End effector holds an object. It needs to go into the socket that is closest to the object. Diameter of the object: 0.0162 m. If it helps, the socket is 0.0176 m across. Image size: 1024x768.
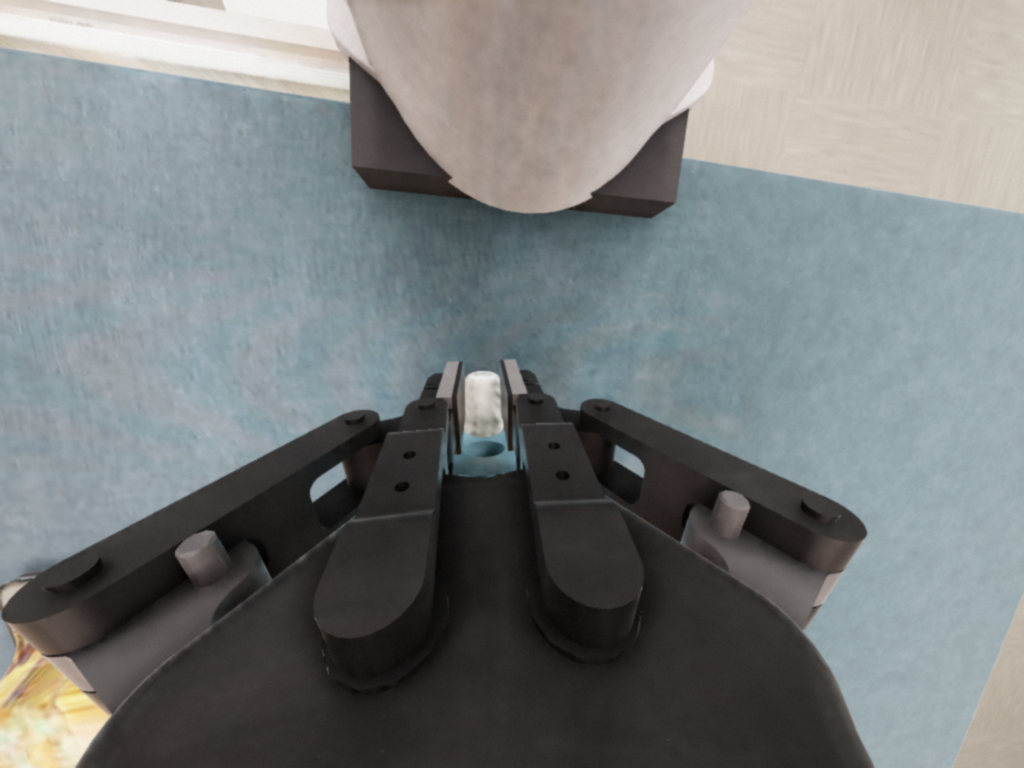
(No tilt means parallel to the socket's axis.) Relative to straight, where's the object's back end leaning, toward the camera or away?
It's leaning toward the camera.
